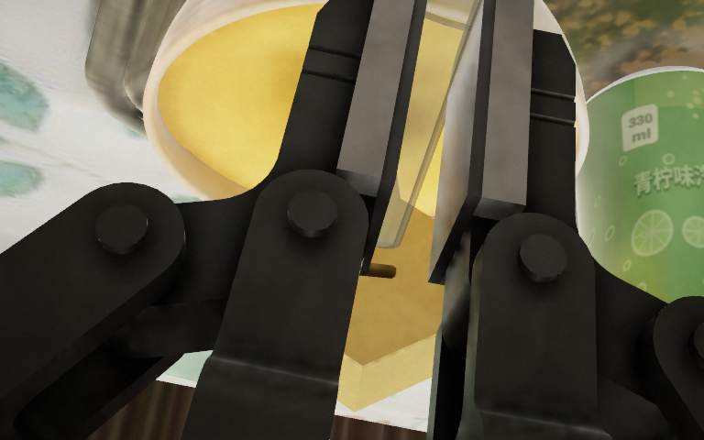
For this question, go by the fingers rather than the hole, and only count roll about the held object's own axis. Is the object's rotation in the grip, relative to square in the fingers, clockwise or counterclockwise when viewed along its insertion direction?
Clockwise
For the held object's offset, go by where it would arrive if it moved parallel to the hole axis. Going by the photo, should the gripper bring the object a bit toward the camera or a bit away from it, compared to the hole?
A bit away from the camera, 2 mm.
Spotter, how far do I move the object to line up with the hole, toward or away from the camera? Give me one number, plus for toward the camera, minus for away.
-2 mm
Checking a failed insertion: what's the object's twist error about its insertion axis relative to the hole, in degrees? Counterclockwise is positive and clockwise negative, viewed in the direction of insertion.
-12°
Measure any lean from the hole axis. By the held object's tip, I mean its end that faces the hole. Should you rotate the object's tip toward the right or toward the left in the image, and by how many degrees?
Toward the right, 4°
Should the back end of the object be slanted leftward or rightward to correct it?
It should be slanted leftward.
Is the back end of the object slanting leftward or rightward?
It slants rightward.
